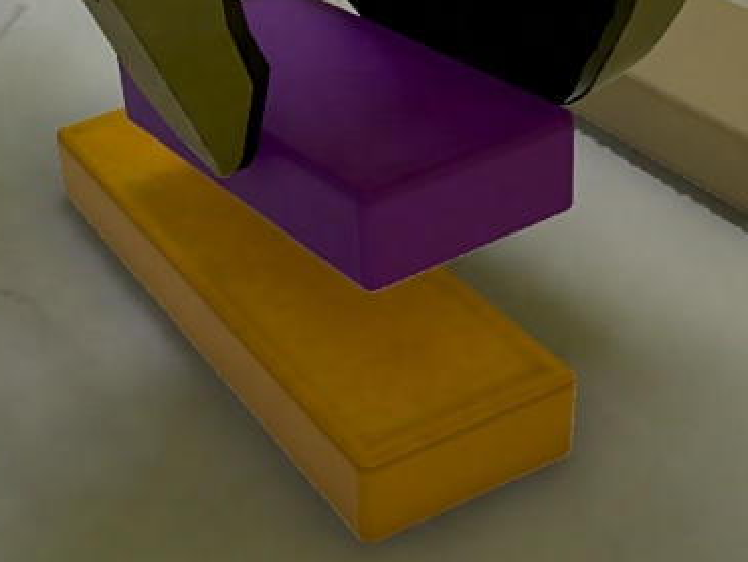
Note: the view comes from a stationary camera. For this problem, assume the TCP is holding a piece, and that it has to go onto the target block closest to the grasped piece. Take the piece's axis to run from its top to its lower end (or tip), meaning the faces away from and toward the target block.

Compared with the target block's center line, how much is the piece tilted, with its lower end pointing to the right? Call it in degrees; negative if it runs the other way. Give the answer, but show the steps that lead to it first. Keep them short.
Lower end at [326, 160]
10 mm back along its center line: [320, 90]
If it were straight, that would be at [323, 93]
The difference has a component of 2.3 px to the left
At about 8.03 px/mm, that's 2.3 / 8.03 = 0.3 mm
Its top leans asin(0.3 / 10) = 2° that way, so its lower end points to the right
So: 2

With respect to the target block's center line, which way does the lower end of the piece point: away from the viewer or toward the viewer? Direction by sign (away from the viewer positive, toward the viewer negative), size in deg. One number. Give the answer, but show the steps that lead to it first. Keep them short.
Lower end at [326, 160]
10 mm back along its center line: [320, 90]
If it were straight, that would be at [323, 93]
The difference has a component of 2.5 px away from the viewer
At about 3.82 px/mm, that's 2.5 / 3.82 = 0.7 mm
Its top leans asin(0.7 / 10) = 4° that way, so its lower end points toward the viewer
So: -4

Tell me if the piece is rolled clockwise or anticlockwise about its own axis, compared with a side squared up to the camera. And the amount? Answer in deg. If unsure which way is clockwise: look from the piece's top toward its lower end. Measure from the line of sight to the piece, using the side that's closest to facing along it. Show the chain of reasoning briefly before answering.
Across its lower end, its midline runs from [229, 197] to [418, 125]
Square to the camera, that would run from [213, 170] to [442, 151]
So it's rolled about 32° anticlockwise
So: anticlockwise, 32 deg

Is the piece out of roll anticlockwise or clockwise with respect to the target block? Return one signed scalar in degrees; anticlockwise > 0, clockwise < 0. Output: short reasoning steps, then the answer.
Across its lower end, its midline runs from [229, 197] to [418, 125]
Matched to the target block, that would run from [226, 195] to [422, 127]
So it's rolled about 3° anticlockwise
So: 3

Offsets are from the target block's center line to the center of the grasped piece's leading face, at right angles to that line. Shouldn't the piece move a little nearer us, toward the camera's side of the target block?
No

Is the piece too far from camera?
No
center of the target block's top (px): [272, 229]
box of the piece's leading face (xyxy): [123, 60, 579, 299]
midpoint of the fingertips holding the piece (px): [315, 134]
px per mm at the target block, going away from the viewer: 4.1
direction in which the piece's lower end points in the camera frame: [0.15, 0.87, 0.47]
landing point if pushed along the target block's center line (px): [330, 233]
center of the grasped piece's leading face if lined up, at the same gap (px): [267, 157]
